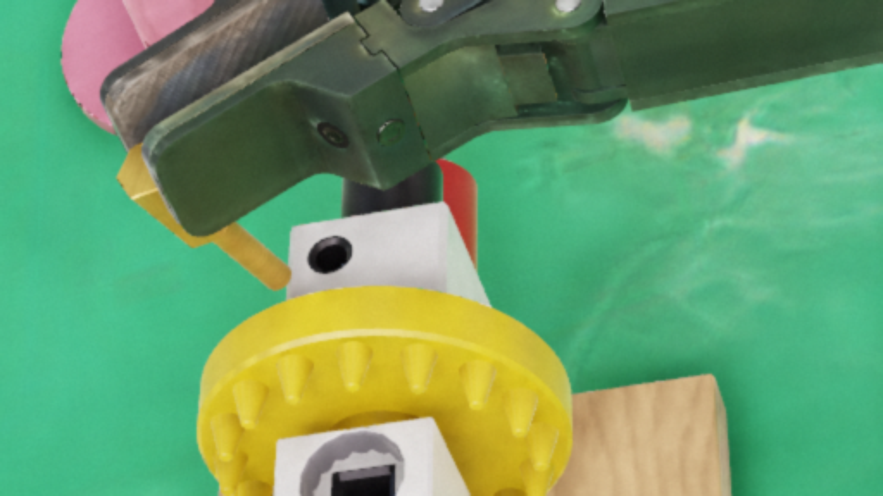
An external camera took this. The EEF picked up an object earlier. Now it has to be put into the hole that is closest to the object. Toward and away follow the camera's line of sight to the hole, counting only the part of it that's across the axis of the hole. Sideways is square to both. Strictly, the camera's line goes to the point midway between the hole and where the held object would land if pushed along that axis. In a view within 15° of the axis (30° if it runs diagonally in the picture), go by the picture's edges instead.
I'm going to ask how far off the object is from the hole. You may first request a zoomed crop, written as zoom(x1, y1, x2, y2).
zoom(200, 140, 380, 320)
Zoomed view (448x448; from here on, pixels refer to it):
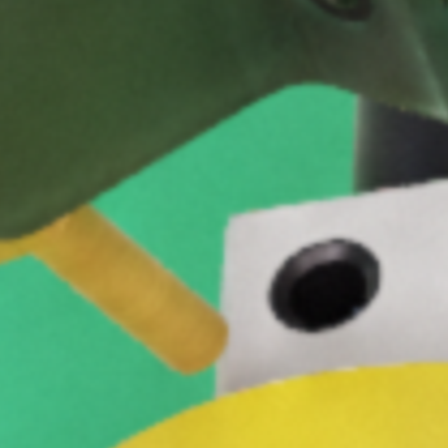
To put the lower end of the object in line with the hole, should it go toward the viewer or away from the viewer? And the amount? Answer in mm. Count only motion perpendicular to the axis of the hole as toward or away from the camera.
0.8 mm away
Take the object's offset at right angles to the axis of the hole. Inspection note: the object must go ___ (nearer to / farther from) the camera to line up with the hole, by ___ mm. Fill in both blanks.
Farther from, 0.8 mm
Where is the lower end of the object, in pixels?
(202, 346)
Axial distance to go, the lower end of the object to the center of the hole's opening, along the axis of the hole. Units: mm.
1.0 mm
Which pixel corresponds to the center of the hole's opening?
(324, 285)
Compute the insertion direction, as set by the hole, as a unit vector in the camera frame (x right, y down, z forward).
[0.27, 0.61, 0.75]
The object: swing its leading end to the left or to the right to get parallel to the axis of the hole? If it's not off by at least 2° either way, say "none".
Left
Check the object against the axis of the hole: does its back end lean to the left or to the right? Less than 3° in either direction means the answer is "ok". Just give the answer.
Left
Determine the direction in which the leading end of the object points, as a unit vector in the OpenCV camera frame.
[0.47, 0.44, 0.77]
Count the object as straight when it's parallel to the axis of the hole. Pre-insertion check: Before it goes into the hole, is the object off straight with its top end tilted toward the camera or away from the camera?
Its top end is tilted 3° toward the camera.
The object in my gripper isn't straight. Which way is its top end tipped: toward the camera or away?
Toward the camera.
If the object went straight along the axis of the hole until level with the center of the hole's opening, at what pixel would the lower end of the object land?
(207, 355)
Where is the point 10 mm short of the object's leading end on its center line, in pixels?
(124, 281)
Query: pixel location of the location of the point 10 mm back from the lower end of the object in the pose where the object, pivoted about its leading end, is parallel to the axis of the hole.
(155, 256)
